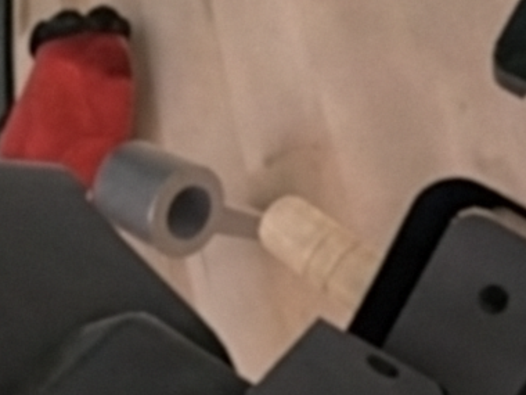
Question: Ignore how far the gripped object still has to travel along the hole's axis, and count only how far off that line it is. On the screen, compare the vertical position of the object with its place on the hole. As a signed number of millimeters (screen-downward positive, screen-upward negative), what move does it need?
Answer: +9.3 mm
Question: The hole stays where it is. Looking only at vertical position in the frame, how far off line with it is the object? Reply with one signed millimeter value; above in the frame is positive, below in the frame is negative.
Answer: +9.3 mm
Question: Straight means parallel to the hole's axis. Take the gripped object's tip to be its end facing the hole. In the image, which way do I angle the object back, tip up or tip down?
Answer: Tip down
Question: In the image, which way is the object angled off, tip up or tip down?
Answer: Tip up
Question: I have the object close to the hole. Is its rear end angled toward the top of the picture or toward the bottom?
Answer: Bottom
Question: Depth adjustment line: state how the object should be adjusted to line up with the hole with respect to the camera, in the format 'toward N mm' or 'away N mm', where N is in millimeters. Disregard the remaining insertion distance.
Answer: toward 1.0 mm
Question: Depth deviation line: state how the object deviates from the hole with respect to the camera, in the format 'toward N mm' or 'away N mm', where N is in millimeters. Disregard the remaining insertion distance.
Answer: away 1.0 mm
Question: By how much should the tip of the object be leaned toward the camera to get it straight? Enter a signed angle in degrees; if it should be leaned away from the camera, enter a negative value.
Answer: -7.1°
